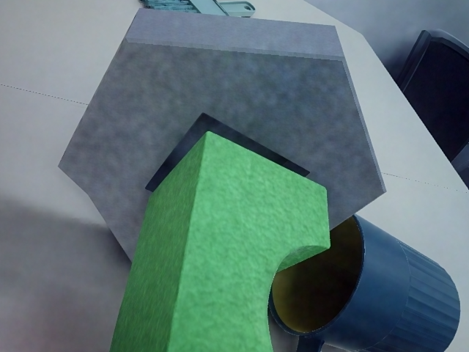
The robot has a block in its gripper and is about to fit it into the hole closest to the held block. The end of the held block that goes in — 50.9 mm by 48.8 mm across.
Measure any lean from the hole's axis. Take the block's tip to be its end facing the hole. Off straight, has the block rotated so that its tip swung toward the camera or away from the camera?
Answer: Toward the camera
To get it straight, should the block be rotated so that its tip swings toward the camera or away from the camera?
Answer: Away from the camera
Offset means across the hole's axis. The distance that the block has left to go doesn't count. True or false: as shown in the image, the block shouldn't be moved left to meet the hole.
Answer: False
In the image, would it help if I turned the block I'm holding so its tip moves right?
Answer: No
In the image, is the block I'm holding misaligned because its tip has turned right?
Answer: Yes
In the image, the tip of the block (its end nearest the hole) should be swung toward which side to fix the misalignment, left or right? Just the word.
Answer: left
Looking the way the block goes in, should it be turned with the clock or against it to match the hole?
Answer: With it
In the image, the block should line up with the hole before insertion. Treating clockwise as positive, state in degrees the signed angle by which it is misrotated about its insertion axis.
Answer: -2°
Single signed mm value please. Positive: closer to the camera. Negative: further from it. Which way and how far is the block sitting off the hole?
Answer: 8
